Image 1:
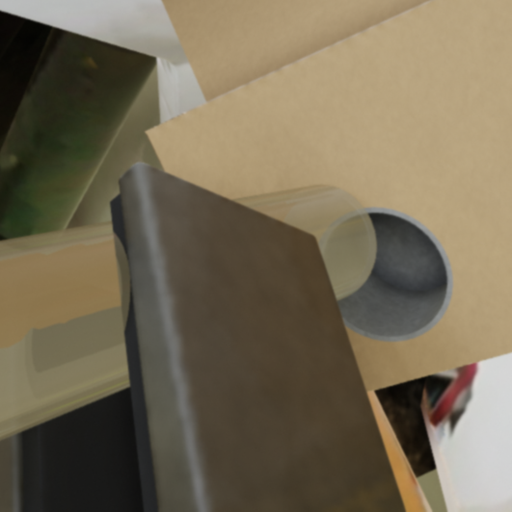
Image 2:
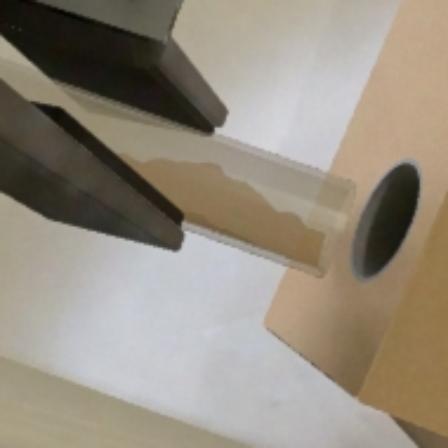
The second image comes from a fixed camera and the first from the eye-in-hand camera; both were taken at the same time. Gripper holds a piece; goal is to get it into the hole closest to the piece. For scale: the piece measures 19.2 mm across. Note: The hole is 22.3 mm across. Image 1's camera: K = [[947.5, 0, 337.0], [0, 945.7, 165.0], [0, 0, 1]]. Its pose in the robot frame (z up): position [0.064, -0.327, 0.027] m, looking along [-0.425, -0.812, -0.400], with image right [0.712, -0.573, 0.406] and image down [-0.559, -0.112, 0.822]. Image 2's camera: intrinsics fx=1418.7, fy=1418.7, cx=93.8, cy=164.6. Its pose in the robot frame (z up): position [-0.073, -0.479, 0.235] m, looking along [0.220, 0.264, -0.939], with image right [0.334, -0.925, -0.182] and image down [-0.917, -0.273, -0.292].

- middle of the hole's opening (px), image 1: [381, 275]
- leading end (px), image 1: [324, 242]
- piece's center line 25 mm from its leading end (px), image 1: [240, 267]
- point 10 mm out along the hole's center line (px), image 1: [364, 299]
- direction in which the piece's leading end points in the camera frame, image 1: [0.47, -0.07, 0.88]
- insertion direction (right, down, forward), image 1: [0.32, -0.28, 0.90]
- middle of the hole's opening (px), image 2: [385, 220]
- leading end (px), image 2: [338, 230]
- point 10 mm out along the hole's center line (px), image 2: [337, 199]
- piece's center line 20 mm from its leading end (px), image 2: [237, 194]
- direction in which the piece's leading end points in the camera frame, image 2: [0.94, 0.33, -0.05]
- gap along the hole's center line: 0.37 cm
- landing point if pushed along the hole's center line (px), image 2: [355, 237]
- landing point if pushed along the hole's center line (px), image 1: [332, 234]

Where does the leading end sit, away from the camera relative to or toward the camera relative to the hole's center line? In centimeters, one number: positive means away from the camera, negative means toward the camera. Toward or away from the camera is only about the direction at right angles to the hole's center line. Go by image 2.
+0.95

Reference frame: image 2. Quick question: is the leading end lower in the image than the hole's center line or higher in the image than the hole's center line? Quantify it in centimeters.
0.51 cm lower

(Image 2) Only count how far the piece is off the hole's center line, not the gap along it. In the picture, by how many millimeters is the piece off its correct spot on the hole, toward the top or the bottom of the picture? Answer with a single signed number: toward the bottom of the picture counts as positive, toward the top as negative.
+5.1 mm

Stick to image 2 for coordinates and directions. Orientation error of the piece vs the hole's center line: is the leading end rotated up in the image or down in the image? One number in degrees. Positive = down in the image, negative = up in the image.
-4

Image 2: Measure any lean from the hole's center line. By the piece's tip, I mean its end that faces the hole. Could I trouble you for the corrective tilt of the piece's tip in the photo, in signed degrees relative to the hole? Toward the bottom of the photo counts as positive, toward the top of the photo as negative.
+4°

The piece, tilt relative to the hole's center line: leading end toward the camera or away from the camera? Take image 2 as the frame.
toward

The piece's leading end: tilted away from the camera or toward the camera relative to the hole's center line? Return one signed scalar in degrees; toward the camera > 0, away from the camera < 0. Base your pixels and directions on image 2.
+14
